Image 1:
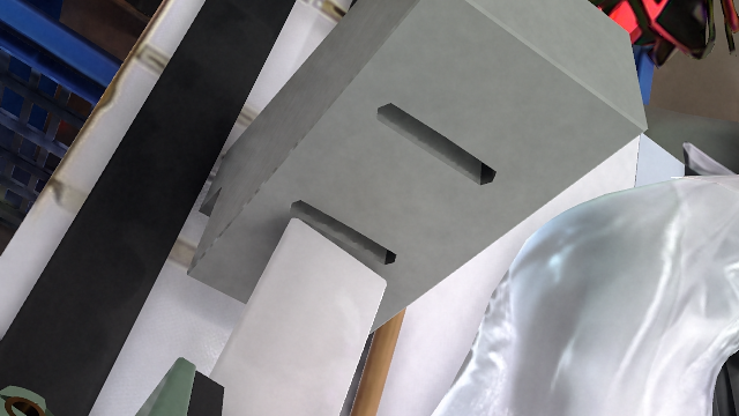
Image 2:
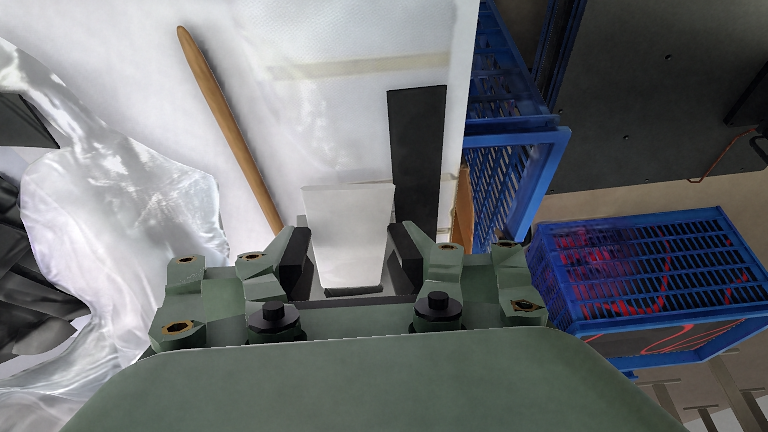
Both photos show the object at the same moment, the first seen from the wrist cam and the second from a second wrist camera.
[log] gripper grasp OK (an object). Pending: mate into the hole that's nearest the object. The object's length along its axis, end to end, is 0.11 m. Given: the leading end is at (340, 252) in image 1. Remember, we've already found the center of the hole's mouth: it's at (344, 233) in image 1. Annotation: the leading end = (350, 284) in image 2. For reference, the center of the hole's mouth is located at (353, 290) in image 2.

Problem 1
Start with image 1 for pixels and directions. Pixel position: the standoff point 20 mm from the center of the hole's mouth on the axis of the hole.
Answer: (332, 285)

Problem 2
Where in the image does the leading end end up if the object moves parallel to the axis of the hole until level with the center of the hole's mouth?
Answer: (343, 239)

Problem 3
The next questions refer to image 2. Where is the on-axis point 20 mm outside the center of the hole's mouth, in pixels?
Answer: (349, 282)

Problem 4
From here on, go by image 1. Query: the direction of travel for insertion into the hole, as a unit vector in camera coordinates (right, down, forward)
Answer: [0.14, -0.71, 0.69]

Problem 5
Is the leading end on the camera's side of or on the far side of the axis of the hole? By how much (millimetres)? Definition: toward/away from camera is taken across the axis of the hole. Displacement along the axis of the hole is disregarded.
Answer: far side, 2.7 mm

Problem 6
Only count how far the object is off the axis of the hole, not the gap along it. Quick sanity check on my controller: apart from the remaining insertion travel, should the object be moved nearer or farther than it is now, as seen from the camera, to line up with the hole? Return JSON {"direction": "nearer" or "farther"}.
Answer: {"direction": "nearer"}

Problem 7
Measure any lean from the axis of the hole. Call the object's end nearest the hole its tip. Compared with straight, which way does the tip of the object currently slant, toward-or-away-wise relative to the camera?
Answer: Toward the camera

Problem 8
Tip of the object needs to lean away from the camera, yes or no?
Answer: Yes

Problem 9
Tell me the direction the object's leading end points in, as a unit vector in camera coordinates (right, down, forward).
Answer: [0.29, -0.68, 0.67]

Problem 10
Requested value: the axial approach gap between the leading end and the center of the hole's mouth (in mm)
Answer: 5.2 mm

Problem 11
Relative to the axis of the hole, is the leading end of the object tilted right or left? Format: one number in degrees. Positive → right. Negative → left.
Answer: +9

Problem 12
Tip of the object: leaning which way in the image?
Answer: Right

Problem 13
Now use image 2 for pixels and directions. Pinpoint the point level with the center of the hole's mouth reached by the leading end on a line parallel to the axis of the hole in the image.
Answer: (351, 286)

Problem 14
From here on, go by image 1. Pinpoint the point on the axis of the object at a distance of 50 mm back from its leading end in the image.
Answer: (277, 395)

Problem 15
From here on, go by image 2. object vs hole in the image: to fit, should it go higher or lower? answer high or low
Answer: low

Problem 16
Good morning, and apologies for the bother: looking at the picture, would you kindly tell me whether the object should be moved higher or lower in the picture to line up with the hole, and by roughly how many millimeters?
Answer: Lower, by 2.3 mm
